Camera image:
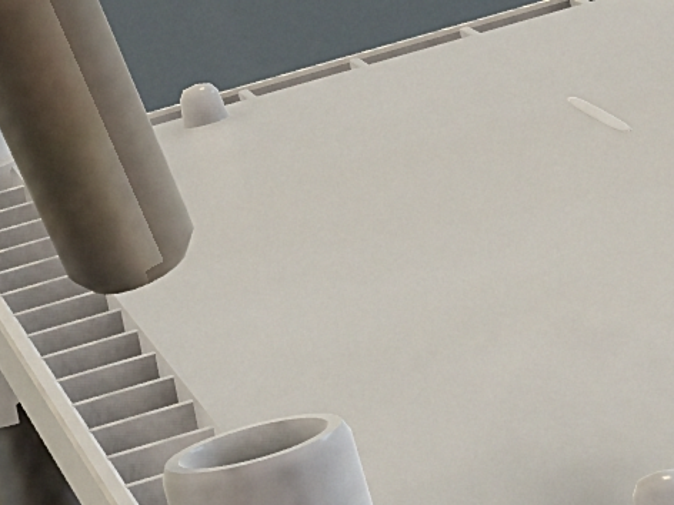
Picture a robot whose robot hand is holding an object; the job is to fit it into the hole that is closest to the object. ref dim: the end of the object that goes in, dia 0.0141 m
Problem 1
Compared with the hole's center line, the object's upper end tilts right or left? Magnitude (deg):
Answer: Left, 7 degrees

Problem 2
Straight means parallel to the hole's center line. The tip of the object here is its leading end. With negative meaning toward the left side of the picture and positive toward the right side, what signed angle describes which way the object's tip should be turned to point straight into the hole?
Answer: -7°

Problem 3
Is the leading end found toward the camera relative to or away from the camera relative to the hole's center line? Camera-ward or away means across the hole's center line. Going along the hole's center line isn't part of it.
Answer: Away

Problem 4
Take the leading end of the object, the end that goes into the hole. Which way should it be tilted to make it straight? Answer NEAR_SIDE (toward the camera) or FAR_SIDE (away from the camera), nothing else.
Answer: NEAR_SIDE

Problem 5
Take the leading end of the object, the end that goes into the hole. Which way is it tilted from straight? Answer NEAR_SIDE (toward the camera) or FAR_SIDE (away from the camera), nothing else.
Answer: FAR_SIDE

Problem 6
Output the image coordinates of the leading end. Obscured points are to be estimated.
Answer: x=138, y=270

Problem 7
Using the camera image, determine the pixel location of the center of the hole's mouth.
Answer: x=253, y=442

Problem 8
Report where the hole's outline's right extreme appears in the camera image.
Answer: x=325, y=423

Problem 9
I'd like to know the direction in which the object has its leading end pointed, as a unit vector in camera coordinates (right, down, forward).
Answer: [0.33, 0.84, 0.42]

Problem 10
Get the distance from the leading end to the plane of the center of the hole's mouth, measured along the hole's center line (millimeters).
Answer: 20 mm

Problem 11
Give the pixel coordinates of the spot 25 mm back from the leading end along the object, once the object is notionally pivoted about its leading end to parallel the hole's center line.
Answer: x=73, y=36

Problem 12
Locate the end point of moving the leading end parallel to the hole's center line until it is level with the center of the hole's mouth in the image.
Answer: x=188, y=451
